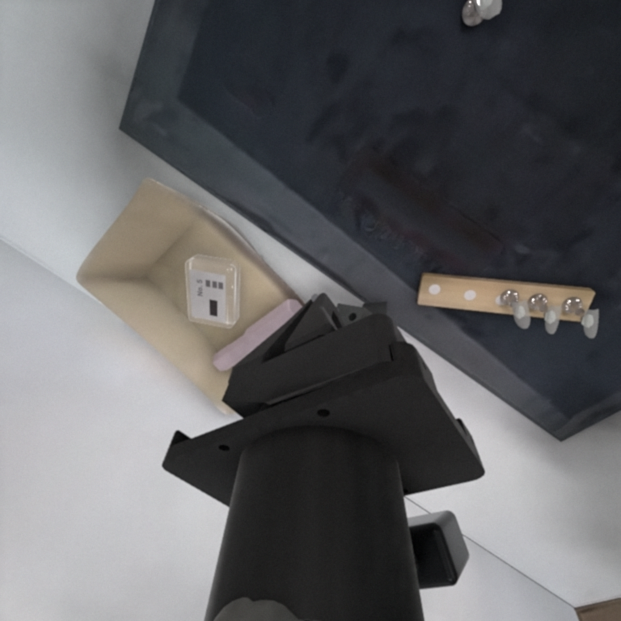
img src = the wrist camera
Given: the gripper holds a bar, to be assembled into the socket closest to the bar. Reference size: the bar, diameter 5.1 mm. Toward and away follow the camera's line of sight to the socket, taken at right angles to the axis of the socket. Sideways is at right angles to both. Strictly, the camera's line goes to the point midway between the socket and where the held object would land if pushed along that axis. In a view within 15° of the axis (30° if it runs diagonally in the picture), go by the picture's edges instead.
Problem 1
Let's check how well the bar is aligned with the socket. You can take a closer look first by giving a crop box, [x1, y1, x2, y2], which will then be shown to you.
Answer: [300, 270, 400, 370]
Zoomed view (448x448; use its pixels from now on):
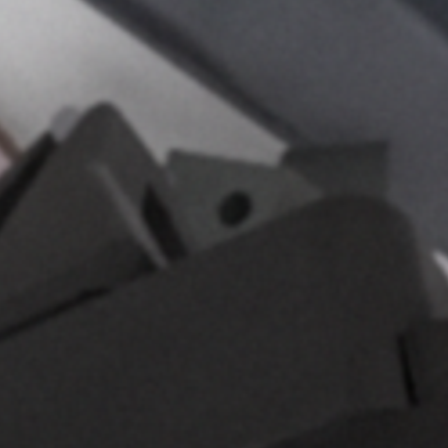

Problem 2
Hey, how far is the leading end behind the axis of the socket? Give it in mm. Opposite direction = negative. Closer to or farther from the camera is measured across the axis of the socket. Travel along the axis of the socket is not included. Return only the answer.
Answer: 5.5

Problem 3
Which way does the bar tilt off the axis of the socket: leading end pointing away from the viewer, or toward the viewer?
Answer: away
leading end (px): (159, 186)
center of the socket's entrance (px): (235, 209)
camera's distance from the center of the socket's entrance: 22.0 cm
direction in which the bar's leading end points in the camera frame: [0.51, 0.31, 0.80]
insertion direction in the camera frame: [0.59, 0.37, 0.72]
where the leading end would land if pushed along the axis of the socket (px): (197, 212)
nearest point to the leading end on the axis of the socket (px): (198, 183)
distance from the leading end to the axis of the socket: 6.5 mm
